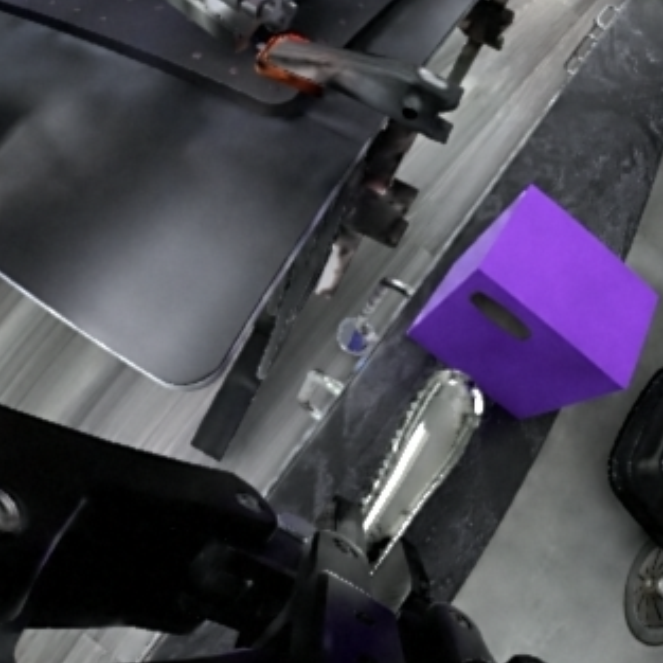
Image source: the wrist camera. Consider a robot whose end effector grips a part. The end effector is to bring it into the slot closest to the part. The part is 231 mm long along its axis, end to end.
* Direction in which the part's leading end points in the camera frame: [0.52, -0.70, 0.48]
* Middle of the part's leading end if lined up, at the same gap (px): (463, 378)
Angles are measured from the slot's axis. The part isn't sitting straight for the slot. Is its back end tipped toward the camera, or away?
Toward
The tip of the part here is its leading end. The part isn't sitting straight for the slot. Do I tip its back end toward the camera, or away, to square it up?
Away
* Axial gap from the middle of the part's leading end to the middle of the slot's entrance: 25 mm
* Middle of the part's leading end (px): (464, 378)
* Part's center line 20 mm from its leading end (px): (433, 432)
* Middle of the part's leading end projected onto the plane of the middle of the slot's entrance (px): (501, 316)
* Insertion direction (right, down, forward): [0.54, -0.74, 0.39]
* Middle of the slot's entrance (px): (500, 316)
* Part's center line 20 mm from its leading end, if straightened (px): (430, 433)
